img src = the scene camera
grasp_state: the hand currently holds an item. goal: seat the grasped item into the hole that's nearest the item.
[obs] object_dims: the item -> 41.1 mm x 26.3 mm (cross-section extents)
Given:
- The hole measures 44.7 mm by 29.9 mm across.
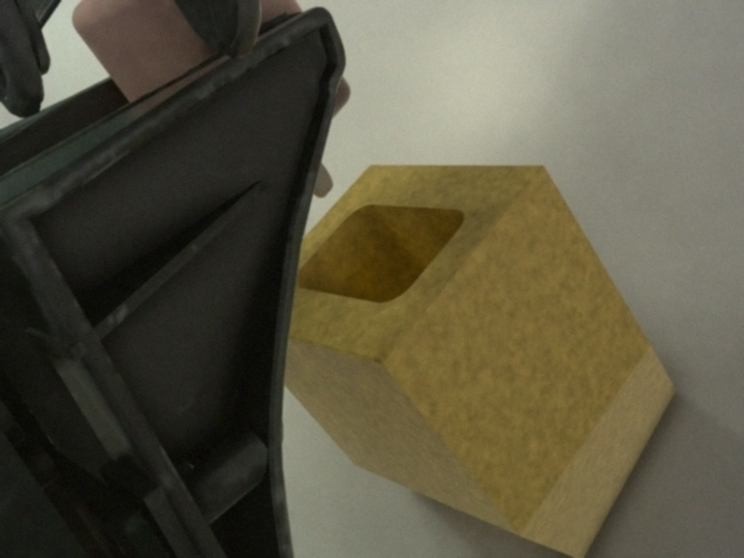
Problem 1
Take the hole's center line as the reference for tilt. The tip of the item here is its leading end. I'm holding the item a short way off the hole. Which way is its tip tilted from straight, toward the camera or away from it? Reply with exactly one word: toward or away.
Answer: toward
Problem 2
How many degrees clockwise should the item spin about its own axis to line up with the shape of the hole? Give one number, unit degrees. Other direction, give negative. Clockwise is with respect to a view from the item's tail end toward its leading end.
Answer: 11
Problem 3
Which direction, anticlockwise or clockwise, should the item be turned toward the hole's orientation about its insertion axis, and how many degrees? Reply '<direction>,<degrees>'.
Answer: clockwise,11
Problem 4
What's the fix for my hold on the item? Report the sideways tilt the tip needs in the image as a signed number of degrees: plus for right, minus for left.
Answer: 2°
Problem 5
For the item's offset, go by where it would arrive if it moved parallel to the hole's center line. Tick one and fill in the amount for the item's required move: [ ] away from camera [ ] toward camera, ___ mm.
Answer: Toward camera, 3.1 mm
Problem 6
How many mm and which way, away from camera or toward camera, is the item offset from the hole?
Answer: 3.1 mm away from the camera.
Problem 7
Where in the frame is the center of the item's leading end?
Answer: [308, 195]
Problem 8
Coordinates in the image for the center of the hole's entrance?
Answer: [375, 249]
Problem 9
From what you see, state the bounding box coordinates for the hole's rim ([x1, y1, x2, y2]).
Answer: [285, 203, 474, 306]
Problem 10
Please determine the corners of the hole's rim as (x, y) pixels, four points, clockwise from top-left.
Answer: [358, 203], [474, 210], [394, 306], [285, 285]
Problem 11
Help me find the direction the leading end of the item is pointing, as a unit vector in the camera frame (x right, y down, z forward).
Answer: [0.51, 0.74, 0.45]
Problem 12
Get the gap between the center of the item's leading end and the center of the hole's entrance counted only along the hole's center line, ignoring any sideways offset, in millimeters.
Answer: 19.8 mm
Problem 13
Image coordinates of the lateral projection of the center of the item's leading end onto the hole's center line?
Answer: [328, 187]
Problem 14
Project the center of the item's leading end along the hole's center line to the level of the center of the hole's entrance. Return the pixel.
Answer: [355, 257]
